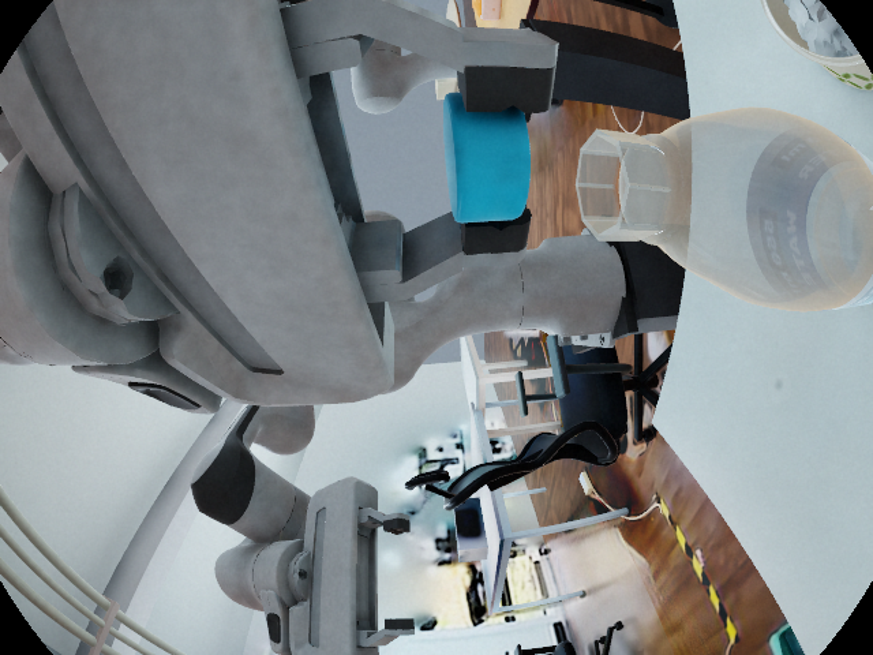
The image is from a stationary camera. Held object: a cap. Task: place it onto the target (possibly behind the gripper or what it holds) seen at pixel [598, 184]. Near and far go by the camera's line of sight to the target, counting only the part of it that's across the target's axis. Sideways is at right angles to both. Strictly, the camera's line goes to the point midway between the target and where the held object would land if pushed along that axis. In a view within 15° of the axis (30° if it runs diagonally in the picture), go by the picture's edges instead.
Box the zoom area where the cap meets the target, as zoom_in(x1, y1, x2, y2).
zoom_in(400, 60, 690, 350)
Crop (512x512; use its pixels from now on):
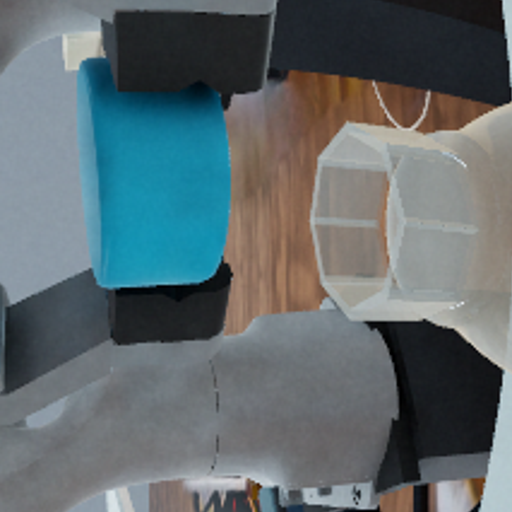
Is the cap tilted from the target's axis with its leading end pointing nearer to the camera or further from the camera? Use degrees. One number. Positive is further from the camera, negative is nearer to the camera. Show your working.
If it were straight, the cap would be seen about 75° from end-on
It's seen about 76° from end-on
Its back end leans 76 - 75 = 1° further from the camera, so its leading end points nearer to the camera
Final answer: -1
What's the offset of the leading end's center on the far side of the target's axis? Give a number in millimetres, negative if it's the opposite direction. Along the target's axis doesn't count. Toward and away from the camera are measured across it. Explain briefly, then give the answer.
Leading end at [199, 168], target at [351, 220]
Gap along the axis ≈ 17.4 mm
Pushed straight on, it lands at [318, 173]
Its miss has a component of 33.0 px further from the camera
Scale that way ≈ 3.32 px/mm
Offset = 33.0 / 3.32 = 9.9 mm
Final answer: 9.9
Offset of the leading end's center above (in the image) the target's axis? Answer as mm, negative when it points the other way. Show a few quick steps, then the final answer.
Leading end at [199, 168], target at [351, 220]
Gap along the axis ≈ 17.4 mm
Pushed straight on, it lands at [318, 173]
Its miss has a component of 44.9 px toward the top of the picture
Scale that way ≈ 7.33 px/mm
Offset = 44.9 / 7.33 = 6.1 mm
Final answer: 6.1
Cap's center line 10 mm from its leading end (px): [125, 171]
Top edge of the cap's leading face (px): [191, 57]
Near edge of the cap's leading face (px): [234, 164]
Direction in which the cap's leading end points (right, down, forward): [1.00, -0.09, 0.00]
